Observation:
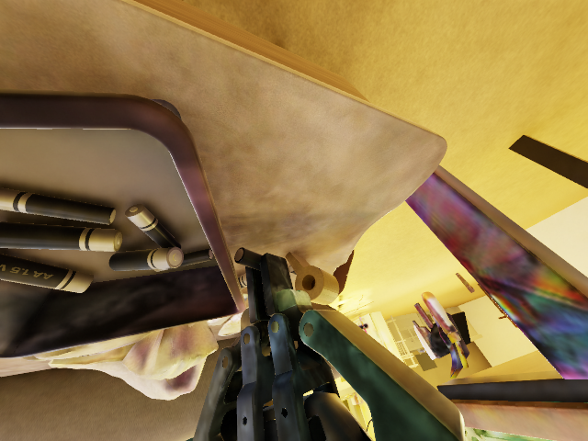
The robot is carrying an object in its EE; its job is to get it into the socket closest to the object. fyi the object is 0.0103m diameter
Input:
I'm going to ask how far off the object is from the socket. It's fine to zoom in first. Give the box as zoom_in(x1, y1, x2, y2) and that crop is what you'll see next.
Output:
zoom_in(240, 210, 350, 320)
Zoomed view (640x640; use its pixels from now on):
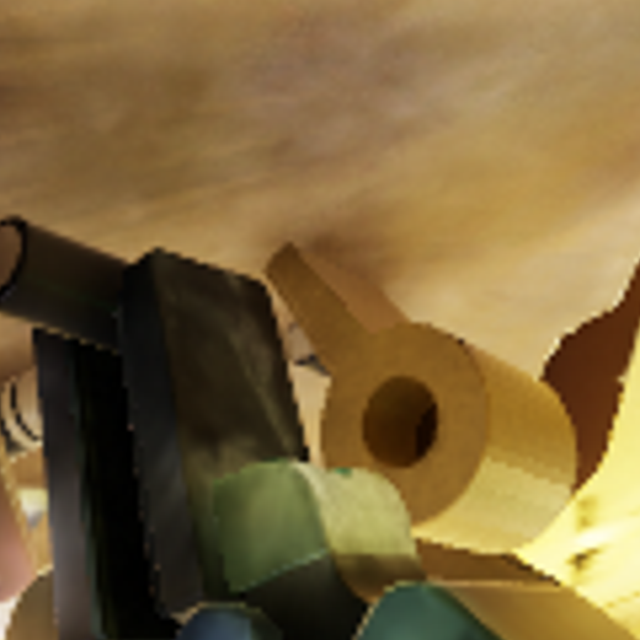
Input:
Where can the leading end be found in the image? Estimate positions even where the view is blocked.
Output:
(268, 360)
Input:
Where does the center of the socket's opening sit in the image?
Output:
(399, 421)
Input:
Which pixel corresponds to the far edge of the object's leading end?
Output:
(243, 350)
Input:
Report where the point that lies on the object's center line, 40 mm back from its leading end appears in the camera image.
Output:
(28, 272)
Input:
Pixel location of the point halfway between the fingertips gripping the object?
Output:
(155, 302)
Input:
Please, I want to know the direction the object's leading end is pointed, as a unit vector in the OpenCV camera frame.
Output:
[0.63, 0.42, 0.66]
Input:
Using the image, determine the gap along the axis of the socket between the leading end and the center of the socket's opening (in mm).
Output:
39.0 mm
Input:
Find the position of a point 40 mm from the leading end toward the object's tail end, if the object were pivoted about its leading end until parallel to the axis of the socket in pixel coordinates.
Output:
(40, 273)
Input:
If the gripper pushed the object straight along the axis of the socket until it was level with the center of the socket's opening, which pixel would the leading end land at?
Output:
(419, 417)
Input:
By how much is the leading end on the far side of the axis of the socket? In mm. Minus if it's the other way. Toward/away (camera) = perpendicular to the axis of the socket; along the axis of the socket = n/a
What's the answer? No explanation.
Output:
-3.4
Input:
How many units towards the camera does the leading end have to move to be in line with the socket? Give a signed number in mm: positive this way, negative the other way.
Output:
-3.4
